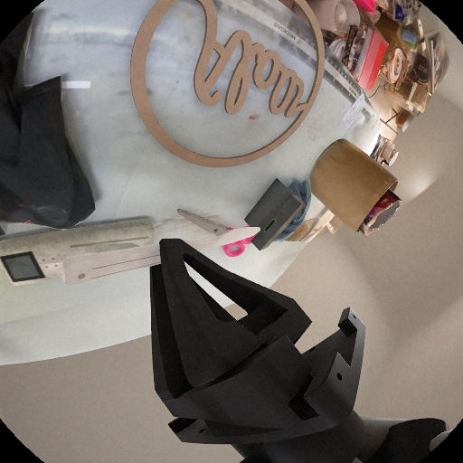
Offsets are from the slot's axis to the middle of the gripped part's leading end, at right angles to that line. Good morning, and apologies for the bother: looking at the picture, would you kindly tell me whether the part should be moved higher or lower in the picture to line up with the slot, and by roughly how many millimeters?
Higher, by 3.2 mm
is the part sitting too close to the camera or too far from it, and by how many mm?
too far from the camera, 10.0 mm
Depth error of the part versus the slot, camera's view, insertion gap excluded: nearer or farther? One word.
farther
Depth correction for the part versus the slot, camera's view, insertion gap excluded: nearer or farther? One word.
nearer
